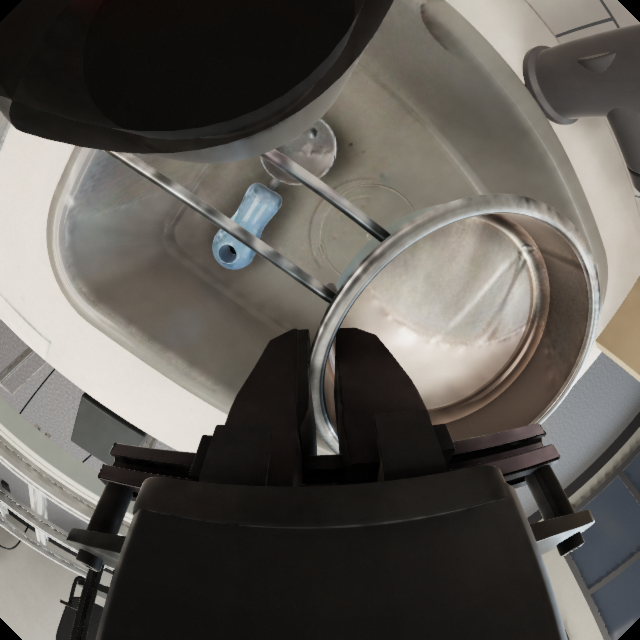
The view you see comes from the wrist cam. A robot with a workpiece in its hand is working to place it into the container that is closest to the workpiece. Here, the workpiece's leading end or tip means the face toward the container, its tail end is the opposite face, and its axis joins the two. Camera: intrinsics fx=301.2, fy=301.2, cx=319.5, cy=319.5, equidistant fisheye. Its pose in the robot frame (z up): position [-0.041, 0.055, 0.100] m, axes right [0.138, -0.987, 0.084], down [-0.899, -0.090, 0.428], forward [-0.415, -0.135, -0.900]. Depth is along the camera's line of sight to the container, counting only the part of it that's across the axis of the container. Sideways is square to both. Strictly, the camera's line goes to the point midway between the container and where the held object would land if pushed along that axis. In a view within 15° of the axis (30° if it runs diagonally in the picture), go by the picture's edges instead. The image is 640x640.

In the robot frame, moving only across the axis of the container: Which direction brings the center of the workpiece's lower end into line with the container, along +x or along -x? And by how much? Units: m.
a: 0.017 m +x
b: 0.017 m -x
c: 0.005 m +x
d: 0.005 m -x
a

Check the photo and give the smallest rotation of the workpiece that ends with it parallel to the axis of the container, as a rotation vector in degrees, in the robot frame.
[2, 2, 0]

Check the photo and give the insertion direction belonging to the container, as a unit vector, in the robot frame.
[0.00, 0.00, -1.00]

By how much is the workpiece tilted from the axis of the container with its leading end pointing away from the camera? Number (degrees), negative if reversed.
0.3

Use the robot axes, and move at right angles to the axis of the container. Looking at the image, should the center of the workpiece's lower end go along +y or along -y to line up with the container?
+y

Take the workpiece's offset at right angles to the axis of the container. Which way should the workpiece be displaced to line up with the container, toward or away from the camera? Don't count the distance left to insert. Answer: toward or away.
toward

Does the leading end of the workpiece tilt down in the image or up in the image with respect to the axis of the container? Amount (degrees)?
up, 3.0°

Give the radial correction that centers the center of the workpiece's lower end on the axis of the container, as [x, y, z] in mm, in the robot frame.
[17.3, 19.2, 0.0]

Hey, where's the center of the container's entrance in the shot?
[401, 268]

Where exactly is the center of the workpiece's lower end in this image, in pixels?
[445, 328]

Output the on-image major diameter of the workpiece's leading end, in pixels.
228 px

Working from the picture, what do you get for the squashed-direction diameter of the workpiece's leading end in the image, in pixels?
186 px

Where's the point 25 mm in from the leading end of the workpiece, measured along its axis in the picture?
[477, 369]

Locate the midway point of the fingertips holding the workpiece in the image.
[322, 360]

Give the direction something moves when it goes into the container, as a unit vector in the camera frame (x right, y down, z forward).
[-0.08, -0.43, 0.90]

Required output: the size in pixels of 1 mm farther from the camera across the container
2.7

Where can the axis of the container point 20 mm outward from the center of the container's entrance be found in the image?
[424, 287]

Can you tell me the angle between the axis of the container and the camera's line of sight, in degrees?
25.4°

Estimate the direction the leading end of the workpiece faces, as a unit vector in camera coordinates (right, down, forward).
[-0.05, -0.46, 0.89]

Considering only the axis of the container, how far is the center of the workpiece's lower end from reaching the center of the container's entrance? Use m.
0.008 m

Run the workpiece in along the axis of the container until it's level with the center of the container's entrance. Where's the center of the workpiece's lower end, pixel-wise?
[436, 319]
